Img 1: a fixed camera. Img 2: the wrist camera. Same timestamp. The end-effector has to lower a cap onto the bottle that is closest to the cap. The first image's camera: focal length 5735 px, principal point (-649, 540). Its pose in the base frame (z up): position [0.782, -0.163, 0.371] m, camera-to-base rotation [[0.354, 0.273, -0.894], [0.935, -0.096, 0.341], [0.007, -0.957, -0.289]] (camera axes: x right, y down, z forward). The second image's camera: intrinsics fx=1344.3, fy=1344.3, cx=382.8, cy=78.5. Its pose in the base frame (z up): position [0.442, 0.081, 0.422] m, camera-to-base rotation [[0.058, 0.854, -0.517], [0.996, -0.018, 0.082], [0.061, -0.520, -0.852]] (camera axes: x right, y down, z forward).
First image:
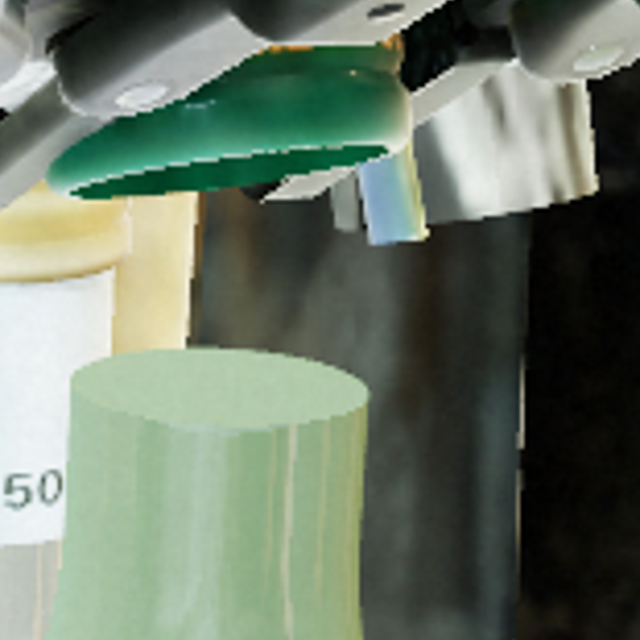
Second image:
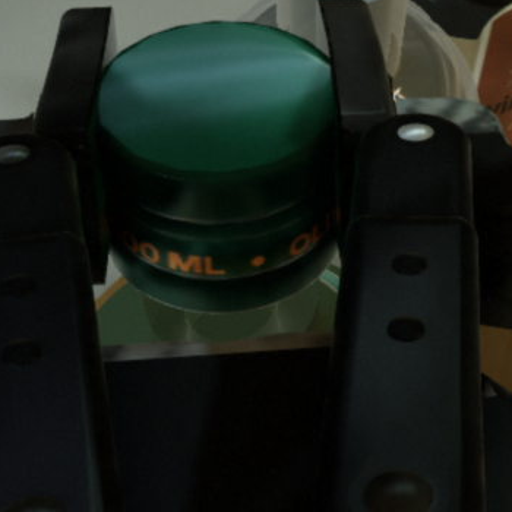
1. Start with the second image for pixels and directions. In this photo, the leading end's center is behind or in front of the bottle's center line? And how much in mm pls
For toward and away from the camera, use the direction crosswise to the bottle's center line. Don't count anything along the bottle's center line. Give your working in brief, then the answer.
The second image: leading end at (225, 230), bottle at (231, 285)
The first image: leading end at (229, 172), bottle at (218, 386)
Let g be the gap along the axis, d the offset away from the second image's camera, and s the offset to the right in the second image
s ≈ -0.1 mm
In the second image it looks 7.1 mm out along the axis: 0.39 g + 0.92 d = 7.1
In the first image it looks 18.0 mm out along the axis: 0.97 g + 0.21 d + 0.15 s = 18.0
Solving: g = 18.6 mm, d = -0.2 mm
Answer: in front, 0.2 mm
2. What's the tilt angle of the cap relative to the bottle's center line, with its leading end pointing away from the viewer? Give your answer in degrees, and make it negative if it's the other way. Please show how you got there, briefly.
If it were straight, the cap would be seen about 25° from end-on
It's seen about 46° from end-on
Its upper end leans 46 - 25 = 21° away from the viewer, so its leading end points toward the viewer
Answer: -21
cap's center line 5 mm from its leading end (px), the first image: (221, 113)
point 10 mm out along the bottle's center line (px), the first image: (224, 271)
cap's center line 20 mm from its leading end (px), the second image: (219, 111)
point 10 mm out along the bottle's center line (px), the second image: (228, 256)
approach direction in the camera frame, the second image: [-0.06, 0.52, 0.85]
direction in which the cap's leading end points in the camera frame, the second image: [-0.03, 0.79, 0.61]
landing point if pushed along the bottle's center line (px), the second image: (230, 285)
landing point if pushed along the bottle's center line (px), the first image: (218, 386)
